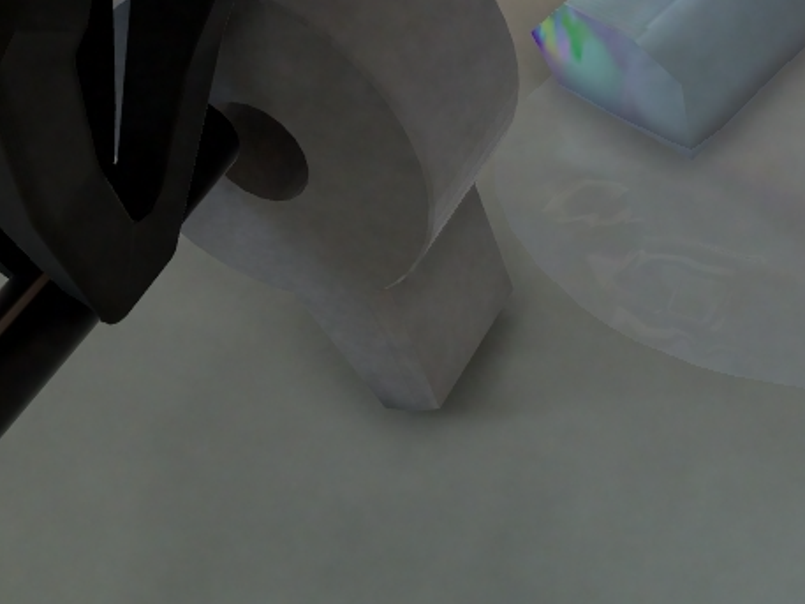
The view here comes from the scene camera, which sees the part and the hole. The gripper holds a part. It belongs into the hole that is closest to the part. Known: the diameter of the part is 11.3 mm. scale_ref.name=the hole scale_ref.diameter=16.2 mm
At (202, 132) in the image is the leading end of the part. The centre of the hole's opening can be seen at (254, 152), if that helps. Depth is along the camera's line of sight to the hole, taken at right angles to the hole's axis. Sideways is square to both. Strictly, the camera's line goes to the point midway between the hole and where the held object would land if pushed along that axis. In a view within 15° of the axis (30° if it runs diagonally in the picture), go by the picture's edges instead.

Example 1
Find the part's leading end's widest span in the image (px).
86 px
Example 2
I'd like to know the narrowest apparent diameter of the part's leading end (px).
52 px
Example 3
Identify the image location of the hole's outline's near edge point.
(280, 123)
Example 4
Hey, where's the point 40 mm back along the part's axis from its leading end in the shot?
(26, 333)
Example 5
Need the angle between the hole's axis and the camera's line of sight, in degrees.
52°
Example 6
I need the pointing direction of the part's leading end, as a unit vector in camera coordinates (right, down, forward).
[0.44, -0.66, 0.61]
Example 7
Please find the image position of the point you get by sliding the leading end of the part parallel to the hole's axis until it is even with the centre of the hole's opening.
(203, 131)
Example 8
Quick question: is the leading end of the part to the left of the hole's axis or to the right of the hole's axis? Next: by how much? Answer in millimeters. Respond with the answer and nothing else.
left, 6.8 mm
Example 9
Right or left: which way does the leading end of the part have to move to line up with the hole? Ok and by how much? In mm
right, 6.8 mm
